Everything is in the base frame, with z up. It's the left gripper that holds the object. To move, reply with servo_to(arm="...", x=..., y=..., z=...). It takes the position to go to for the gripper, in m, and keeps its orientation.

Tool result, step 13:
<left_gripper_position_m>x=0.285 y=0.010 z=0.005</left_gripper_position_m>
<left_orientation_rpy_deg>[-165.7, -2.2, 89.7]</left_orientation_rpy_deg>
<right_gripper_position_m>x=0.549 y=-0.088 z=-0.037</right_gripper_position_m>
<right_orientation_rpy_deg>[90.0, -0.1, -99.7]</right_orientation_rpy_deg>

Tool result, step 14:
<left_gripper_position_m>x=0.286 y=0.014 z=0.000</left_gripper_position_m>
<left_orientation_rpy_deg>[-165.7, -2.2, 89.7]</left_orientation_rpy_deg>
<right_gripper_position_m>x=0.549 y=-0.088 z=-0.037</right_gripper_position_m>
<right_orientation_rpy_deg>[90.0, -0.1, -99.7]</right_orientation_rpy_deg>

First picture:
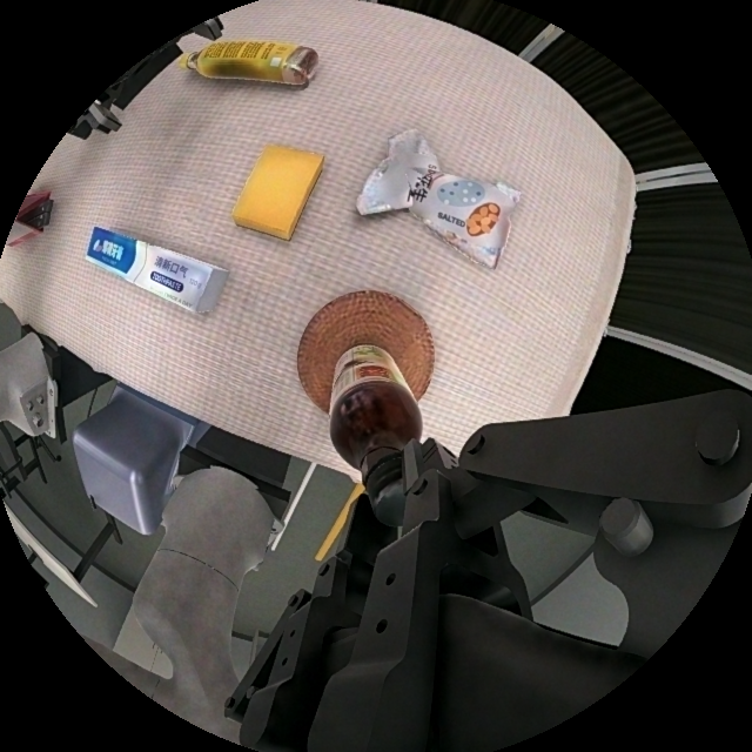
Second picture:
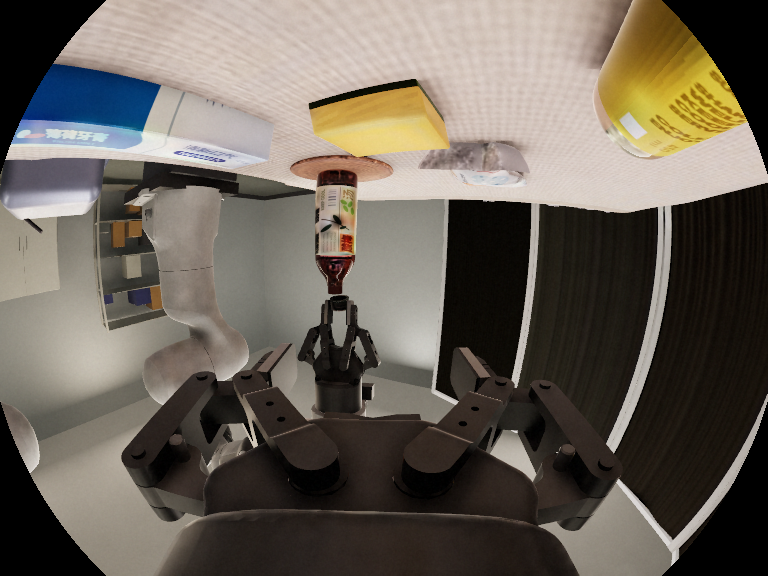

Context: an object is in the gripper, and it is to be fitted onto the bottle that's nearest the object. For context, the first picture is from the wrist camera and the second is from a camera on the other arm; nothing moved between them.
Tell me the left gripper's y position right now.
0.014
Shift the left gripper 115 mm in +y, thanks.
servo_to(arm="left", x=0.286, y=0.129, z=0.000)
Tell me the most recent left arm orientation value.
[-165.7, -2.2, 89.7]
